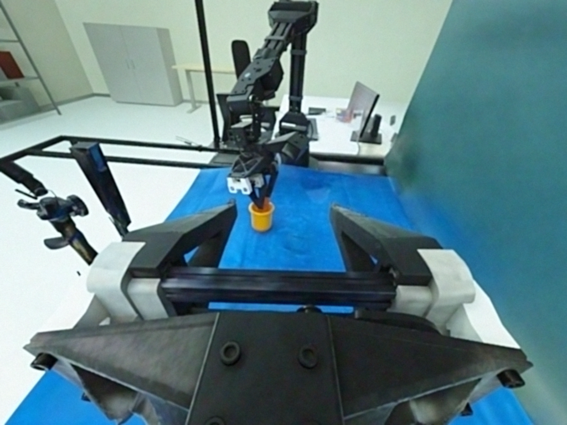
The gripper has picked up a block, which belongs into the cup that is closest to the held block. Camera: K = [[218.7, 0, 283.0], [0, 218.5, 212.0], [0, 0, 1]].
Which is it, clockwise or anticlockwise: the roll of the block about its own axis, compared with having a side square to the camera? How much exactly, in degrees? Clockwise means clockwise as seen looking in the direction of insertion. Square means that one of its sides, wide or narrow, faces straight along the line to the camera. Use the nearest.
Unclear from this view: somewhere between 22° clockwise and 16° anticlockwise. A closer look or another angle would help.
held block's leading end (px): [262, 208]
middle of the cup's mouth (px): [261, 206]
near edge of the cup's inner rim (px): [261, 213]
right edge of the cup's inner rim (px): [272, 206]
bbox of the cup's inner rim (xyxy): [251, 201, 271, 213]
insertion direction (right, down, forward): [-0.05, 0.79, 0.61]
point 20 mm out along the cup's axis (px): [261, 200]
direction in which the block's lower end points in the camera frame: [-0.12, 0.79, 0.60]
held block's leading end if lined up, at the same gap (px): [261, 206]
